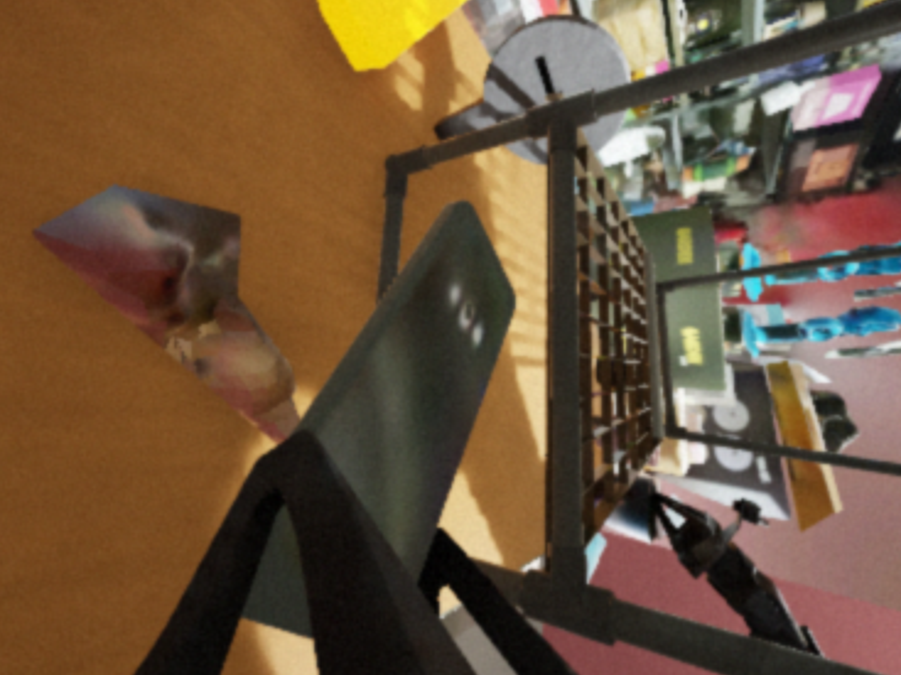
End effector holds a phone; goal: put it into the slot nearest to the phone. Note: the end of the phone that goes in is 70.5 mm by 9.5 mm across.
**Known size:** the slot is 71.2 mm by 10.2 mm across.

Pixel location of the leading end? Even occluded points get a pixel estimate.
(488, 251)
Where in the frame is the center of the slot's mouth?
(551, 103)
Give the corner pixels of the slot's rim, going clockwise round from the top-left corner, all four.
(530, 60), (543, 55), (570, 141), (558, 144)
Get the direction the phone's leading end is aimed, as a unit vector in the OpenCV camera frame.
[0.35, -0.68, 0.65]
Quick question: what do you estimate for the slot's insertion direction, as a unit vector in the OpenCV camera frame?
[0.32, -0.71, 0.63]
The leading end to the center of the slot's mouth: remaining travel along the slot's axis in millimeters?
Can't tell exactly from this far: roughly 165 to 200 mm. A closer look would help.
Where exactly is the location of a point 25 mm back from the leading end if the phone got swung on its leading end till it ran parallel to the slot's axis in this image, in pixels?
(472, 288)
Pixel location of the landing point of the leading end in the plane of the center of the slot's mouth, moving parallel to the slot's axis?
(553, 97)
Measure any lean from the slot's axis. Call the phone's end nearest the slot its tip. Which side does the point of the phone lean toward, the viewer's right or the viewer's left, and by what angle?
The viewer's right, 2°
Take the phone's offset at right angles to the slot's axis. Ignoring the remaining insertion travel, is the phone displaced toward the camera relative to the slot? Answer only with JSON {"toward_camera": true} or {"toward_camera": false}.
{"toward_camera": true}
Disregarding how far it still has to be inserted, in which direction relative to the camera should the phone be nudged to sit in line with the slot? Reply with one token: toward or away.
away
